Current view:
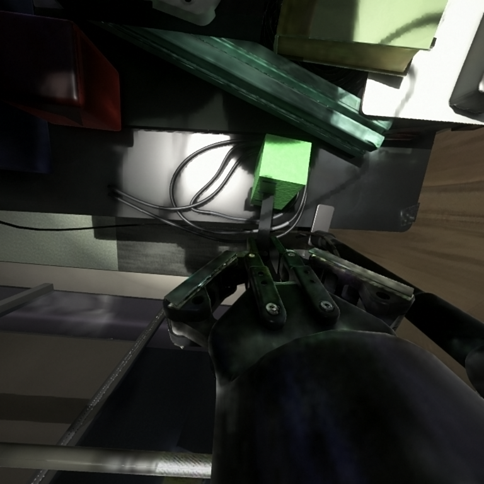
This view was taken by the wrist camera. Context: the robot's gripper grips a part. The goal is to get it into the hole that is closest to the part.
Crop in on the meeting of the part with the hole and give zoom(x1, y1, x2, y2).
zoom(220, 160, 320, 260)
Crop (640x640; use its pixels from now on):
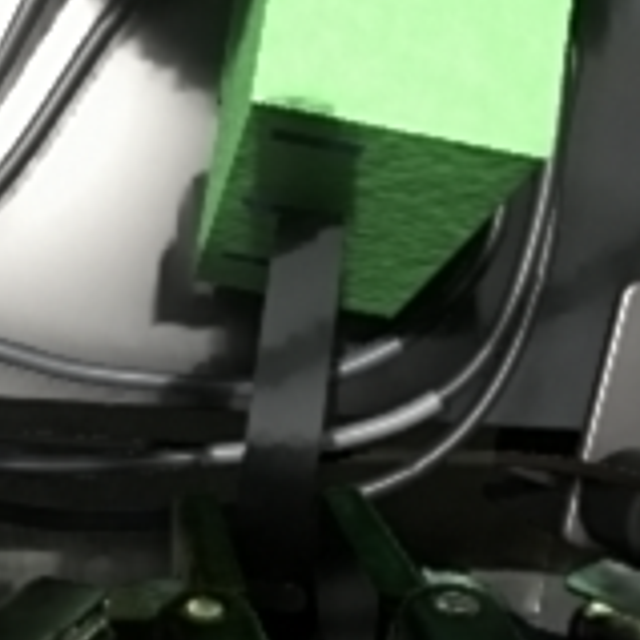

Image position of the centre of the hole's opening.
[283, 209]

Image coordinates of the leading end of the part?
[313, 210]

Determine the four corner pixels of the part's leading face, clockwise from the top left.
[282, 205], [344, 212], [344, 215], [282, 209]

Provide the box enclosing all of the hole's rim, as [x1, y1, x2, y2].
[244, 198, 322, 220]

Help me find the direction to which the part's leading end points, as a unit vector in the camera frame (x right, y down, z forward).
[0.16, -0.95, 0.26]

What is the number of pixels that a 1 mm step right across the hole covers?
5.4

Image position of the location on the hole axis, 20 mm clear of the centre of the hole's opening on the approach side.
[266, 312]

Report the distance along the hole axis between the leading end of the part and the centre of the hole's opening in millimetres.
0 mm

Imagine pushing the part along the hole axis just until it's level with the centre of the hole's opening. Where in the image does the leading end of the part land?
[313, 208]

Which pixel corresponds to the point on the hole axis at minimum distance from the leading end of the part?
[283, 211]

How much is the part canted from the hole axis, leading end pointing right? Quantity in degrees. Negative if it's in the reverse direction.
-1.0

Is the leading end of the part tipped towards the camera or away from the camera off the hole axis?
Away

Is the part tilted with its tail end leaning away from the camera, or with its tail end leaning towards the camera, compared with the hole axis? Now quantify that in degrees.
8.0 deg towards

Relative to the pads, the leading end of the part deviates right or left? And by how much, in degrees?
11.1 deg right

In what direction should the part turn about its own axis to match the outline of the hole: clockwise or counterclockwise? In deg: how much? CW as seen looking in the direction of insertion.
9.0 deg clockwise
